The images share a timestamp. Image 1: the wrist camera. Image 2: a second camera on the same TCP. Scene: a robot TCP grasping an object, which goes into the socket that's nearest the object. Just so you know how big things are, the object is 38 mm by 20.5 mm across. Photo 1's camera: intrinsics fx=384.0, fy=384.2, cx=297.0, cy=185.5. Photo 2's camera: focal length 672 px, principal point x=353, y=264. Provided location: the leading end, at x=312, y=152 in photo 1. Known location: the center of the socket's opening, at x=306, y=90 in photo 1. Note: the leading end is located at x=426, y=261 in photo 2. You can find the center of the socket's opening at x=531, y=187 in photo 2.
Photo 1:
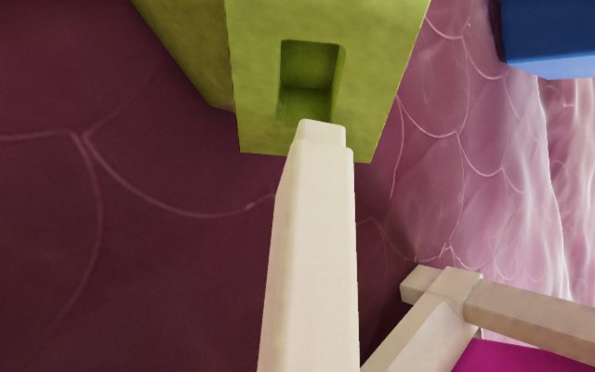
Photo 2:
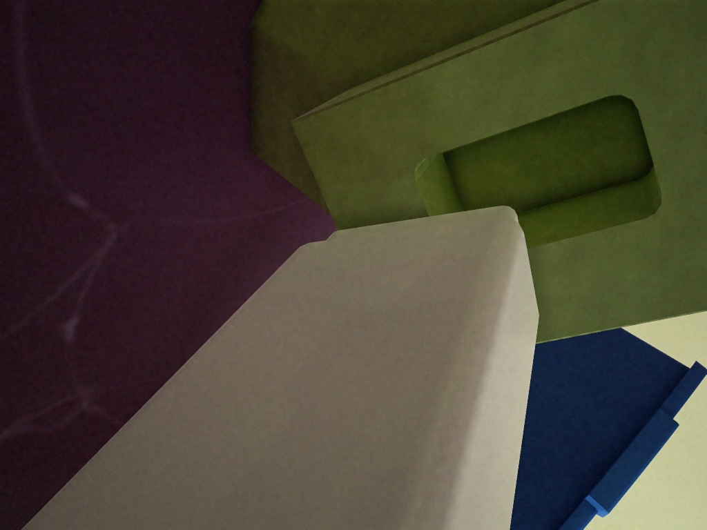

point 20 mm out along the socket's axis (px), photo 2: x=519, y=227
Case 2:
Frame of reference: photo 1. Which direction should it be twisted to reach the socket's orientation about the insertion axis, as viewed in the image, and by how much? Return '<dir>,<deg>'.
counterclockwise,8.3
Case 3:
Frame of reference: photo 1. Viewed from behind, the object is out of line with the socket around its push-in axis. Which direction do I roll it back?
Counterclockwise
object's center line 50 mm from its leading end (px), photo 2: x=332, y=439
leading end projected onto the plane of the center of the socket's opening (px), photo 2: x=440, y=236
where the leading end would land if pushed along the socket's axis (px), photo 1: x=313, y=128
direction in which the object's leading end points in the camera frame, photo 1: [0.06, -0.83, 0.56]
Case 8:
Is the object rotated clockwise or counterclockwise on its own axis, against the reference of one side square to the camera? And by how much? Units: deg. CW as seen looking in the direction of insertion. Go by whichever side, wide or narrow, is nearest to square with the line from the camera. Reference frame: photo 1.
clockwise, 12.0°
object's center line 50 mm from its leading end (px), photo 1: x=306, y=282
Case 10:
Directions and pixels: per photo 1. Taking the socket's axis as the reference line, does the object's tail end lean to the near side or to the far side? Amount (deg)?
near side, 1.0°
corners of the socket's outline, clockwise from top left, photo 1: x=275, y=38, x=348, y=44, x=330, y=130, x=274, y=125
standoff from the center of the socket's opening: 12 mm
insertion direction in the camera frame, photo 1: [0.06, -0.84, 0.55]
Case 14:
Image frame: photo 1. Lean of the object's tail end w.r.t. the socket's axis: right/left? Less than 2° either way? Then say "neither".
neither
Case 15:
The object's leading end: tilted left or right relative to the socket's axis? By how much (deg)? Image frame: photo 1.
left, 0.3°
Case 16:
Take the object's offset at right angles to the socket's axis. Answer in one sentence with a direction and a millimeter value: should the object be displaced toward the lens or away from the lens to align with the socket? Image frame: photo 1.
It should be displaced 19 mm toward the lens.
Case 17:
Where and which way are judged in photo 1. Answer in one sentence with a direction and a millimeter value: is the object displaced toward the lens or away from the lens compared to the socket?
It is displaced 19 mm away from the lens.
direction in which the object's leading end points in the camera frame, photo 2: [0.30, -0.40, 0.86]
